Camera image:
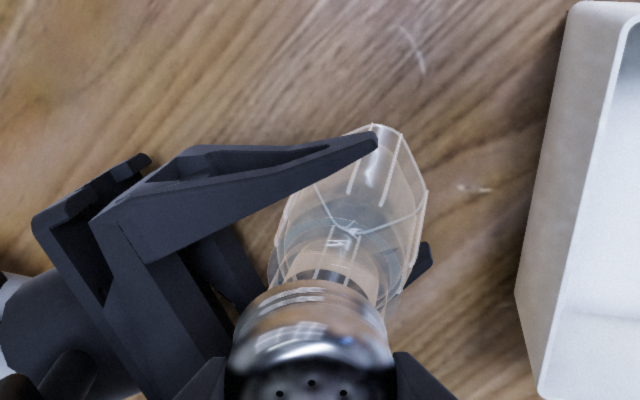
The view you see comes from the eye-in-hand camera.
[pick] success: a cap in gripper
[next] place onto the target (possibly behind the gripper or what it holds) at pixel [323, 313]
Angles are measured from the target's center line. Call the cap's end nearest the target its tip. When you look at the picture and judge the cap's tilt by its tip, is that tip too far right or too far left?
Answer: The tip is too far left.

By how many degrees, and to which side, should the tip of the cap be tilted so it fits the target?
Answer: 12.4° to the right

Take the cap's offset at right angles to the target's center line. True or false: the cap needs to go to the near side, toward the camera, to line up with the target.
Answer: False

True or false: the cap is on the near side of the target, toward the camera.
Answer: True
